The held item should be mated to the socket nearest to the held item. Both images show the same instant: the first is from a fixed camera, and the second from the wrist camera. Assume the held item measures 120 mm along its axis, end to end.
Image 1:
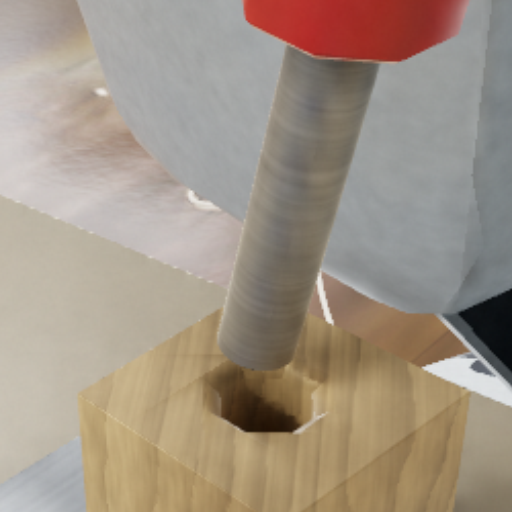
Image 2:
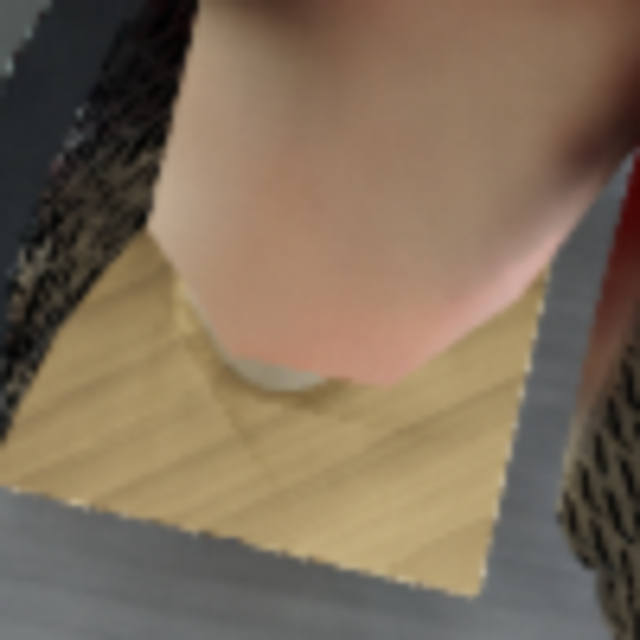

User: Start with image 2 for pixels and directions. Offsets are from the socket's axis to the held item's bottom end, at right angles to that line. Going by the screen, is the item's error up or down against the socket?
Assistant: The error is down on the screen.
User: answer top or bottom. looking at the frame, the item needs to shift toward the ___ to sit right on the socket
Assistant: top
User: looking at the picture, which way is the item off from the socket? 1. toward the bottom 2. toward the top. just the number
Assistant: 1
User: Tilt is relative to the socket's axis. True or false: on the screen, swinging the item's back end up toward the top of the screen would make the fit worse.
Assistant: True
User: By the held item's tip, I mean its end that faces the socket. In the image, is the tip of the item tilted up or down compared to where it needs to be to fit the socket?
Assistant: down
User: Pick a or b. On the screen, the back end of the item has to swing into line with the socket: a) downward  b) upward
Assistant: a
